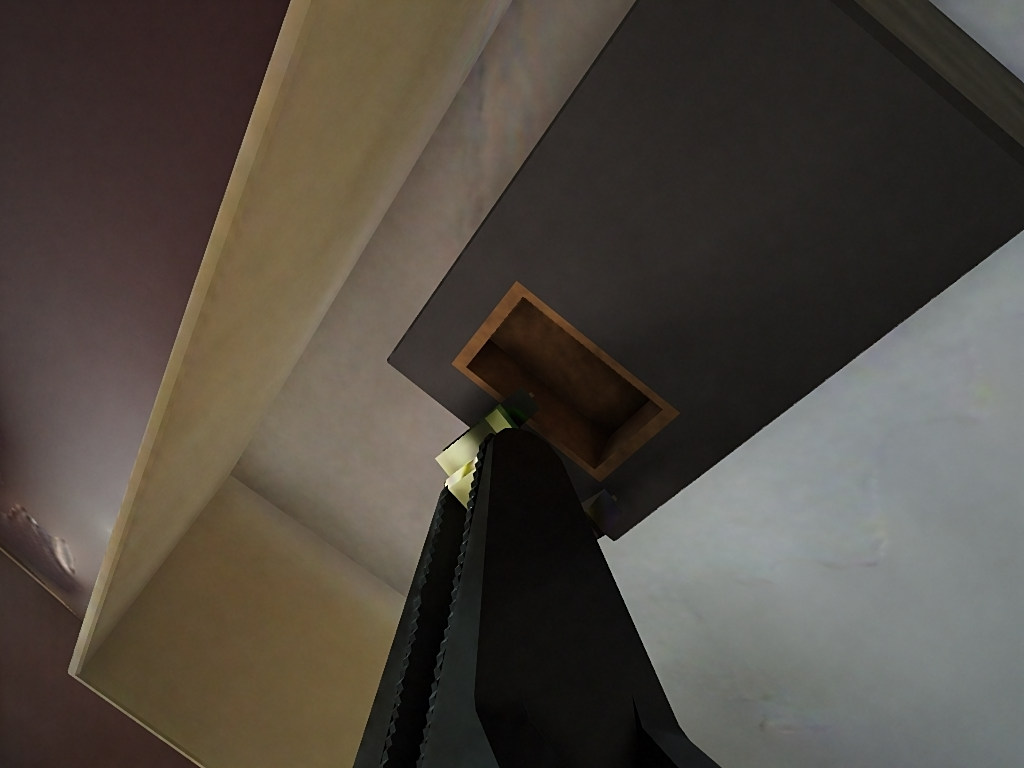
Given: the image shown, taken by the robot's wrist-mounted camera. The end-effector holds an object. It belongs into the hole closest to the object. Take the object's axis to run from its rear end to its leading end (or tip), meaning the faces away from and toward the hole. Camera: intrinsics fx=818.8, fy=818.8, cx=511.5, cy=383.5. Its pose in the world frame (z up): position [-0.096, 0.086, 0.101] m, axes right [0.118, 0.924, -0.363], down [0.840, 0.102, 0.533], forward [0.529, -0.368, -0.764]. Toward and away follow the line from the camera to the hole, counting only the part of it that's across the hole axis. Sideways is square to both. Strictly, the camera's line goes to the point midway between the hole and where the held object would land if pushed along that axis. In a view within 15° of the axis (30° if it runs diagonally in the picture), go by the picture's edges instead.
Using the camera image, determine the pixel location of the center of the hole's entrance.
(560, 387)
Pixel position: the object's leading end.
(549, 462)
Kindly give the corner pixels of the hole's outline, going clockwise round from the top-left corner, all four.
(523, 296), (663, 409), (594, 469), (465, 367)
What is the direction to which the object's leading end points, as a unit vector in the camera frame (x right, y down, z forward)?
[0.51, -0.39, 0.77]
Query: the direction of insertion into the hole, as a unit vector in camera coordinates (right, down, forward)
[0.36, -0.53, 0.76]
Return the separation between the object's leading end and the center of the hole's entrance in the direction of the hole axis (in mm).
1.6 mm
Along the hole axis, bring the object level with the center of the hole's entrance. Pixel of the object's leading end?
(553, 453)
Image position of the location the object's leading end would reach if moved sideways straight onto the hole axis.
(555, 395)
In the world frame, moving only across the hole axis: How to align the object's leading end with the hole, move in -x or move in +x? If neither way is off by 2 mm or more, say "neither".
-x
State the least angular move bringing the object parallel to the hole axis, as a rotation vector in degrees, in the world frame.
[-8, 8, 0]
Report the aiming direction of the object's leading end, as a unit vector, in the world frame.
[0.13, 0.14, -0.98]
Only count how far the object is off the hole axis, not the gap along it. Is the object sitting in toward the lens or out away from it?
out
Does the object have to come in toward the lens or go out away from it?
in
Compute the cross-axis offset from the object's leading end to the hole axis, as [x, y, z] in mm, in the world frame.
[-8.8, 1.6, 0.0]
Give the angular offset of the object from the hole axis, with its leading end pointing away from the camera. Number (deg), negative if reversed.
3
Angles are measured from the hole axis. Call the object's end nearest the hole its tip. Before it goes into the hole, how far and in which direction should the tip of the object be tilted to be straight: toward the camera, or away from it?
3° toward the camera
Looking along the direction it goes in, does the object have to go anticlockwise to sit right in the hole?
Yes
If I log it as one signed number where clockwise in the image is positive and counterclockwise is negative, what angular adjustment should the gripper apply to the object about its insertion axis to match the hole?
-7°
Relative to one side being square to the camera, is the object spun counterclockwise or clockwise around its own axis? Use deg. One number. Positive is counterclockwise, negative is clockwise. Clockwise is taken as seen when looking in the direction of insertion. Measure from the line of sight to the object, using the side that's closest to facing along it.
-8
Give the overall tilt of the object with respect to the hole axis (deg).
11°
